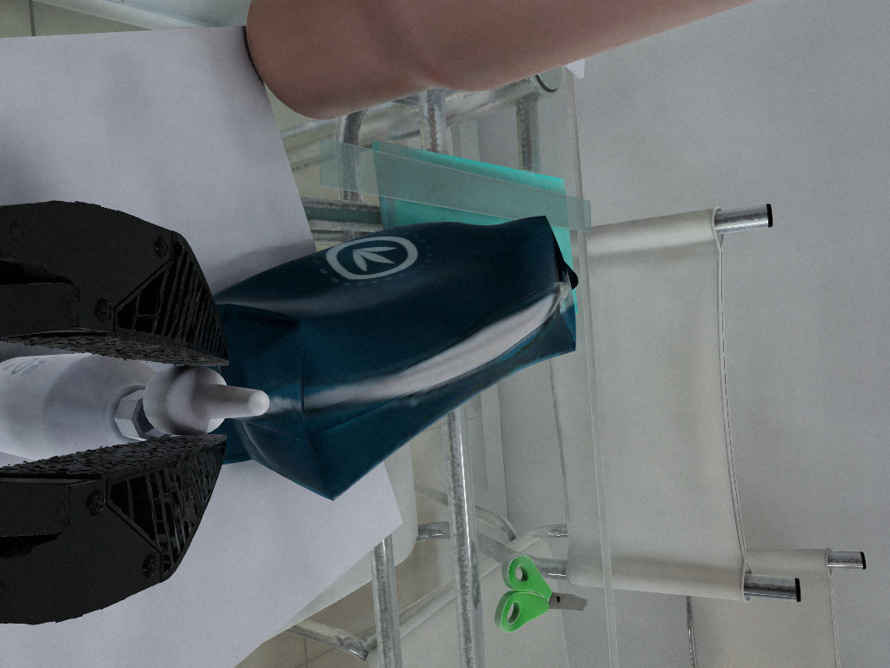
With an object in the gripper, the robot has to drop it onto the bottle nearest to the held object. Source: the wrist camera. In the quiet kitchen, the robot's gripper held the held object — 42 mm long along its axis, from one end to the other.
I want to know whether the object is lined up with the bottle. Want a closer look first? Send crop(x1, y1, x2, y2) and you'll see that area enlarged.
crop(110, 330, 290, 510)
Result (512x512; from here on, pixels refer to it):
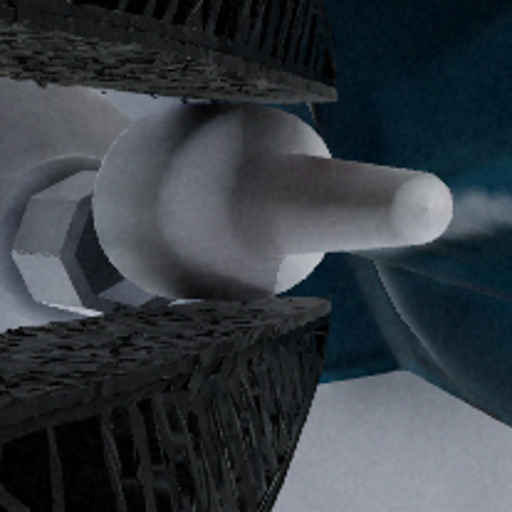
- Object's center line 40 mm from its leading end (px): (412, 207)
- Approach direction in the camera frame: [-0.74, 0.04, 0.67]
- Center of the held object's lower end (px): (184, 200)
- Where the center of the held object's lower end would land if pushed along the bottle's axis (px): (167, 199)
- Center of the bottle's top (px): (134, 247)
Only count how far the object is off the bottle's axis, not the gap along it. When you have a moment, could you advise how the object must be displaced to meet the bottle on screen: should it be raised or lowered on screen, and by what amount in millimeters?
Lowered, 5 mm
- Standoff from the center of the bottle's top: 4 mm
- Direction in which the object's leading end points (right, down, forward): [-0.75, 0.05, 0.66]
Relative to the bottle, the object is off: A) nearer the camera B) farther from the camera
B
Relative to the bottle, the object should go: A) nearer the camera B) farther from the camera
A
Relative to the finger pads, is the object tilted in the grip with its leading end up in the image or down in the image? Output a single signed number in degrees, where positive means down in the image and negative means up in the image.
-0.4
